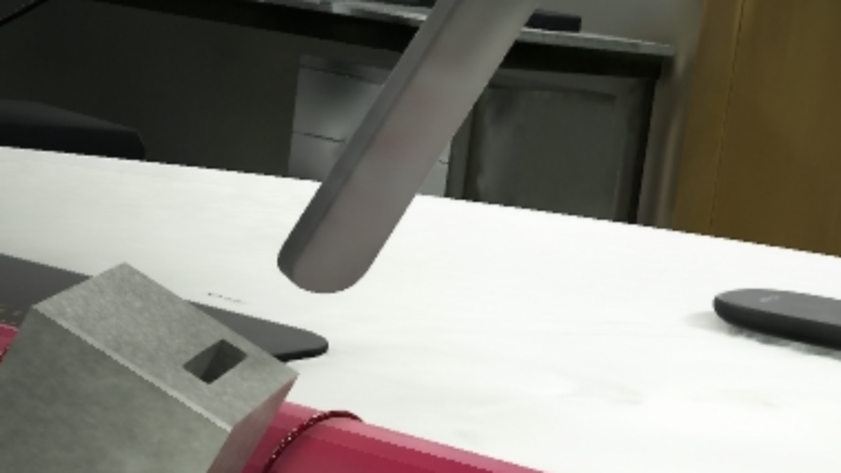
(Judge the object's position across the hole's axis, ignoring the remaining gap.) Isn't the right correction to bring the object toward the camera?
No

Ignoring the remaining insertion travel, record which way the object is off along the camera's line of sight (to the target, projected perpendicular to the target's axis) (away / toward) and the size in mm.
Toward, 2.9 mm

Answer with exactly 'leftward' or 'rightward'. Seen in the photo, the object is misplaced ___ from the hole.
rightward

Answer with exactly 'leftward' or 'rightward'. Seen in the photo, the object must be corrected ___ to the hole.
leftward

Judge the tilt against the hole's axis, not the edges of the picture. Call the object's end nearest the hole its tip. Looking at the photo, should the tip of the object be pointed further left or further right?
It should be pointed further right.

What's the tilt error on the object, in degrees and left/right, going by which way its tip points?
2° left
